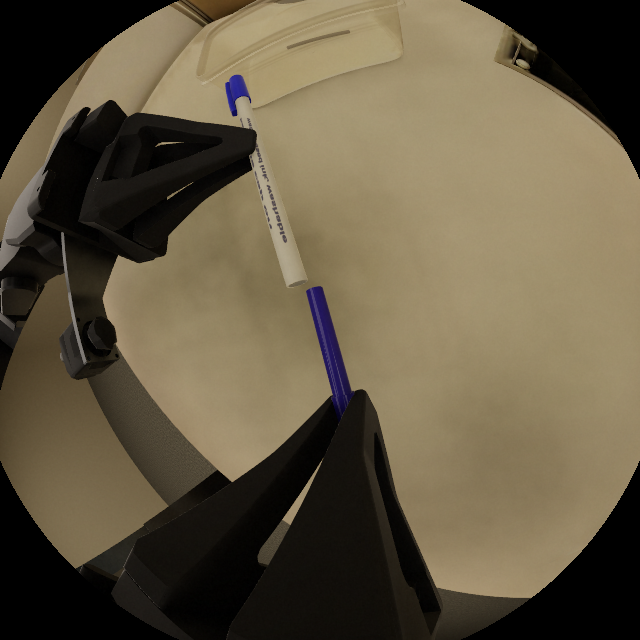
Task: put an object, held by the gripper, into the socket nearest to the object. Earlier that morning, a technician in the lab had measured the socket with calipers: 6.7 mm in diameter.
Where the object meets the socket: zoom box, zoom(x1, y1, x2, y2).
zoom(220, 210, 380, 370)
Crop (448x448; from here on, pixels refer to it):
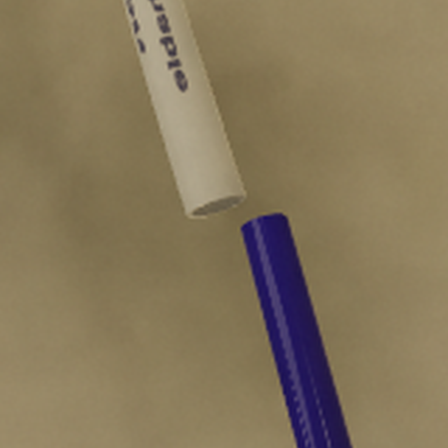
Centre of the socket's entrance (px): (216, 206)
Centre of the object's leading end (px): (264, 223)
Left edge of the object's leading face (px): (240, 229)
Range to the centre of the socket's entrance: 8.9 cm
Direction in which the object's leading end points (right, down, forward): [-0.25, -0.95, 0.19]
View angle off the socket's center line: 78 deg
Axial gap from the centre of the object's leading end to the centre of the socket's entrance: 4.9 mm
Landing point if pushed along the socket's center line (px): (252, 186)
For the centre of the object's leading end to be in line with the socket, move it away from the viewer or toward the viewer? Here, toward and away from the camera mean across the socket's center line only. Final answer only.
Away
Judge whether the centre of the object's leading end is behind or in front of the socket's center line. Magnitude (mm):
In front, 4.9 mm
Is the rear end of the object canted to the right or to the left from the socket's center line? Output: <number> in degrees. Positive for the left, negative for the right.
3
